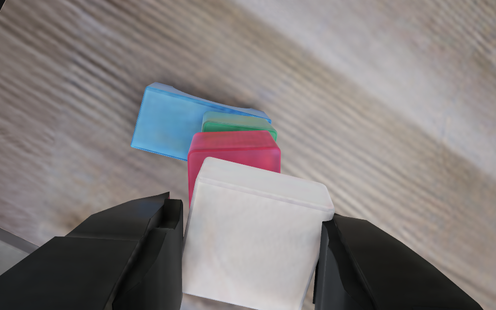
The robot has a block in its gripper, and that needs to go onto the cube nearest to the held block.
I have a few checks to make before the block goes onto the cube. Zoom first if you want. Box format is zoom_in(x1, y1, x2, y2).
zoom_in(140, 70, 350, 280)
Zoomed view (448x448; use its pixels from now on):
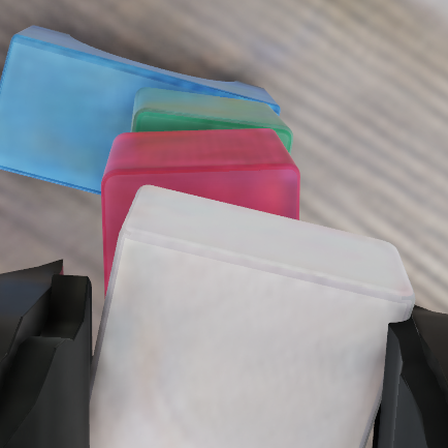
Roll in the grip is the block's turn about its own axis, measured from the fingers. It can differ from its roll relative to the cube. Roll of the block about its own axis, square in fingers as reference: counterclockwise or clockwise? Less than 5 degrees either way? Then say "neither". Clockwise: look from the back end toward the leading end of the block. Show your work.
Across its leading end, its midline runs from (116, 292) to (362, 349)
Square in the fingers, that would run from (113, 312) to (366, 329)
So it's rolled about 10° clockwise
Answer: clockwise
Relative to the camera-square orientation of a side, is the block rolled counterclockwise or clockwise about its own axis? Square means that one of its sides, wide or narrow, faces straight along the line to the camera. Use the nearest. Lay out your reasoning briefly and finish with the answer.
Across its leading end, its midline runs from (116, 292) to (362, 349)
Square to the camera, that would run from (113, 313) to (366, 329)
So it's rolled about 11° clockwise
Answer: clockwise
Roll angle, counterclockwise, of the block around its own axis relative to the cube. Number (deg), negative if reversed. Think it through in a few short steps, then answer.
Across its leading end, its midline runs from (116, 292) to (362, 349)
Matched to the cube, that would run from (113, 318) to (367, 323)
So it's rolled about 13° clockwise
Answer: -13
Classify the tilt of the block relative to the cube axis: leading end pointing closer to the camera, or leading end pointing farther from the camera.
closer
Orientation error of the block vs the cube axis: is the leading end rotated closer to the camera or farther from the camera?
closer
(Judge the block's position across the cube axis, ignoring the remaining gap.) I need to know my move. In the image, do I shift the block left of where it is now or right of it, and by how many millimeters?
Left of it, 3.4 mm
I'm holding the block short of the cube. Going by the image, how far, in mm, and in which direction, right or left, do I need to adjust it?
3.4 mm, left
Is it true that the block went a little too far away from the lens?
No
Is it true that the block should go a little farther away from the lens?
Yes
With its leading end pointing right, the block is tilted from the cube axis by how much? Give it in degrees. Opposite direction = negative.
8
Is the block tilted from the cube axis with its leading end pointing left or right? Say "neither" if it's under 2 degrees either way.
right
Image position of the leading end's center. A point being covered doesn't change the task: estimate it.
(239, 321)
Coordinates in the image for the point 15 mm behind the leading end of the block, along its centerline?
(235, 389)
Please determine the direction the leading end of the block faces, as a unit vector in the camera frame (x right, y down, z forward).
[0.04, -0.31, 0.95]
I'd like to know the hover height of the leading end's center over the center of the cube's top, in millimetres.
25.7 mm
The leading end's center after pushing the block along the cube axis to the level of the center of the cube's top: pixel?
(222, 252)
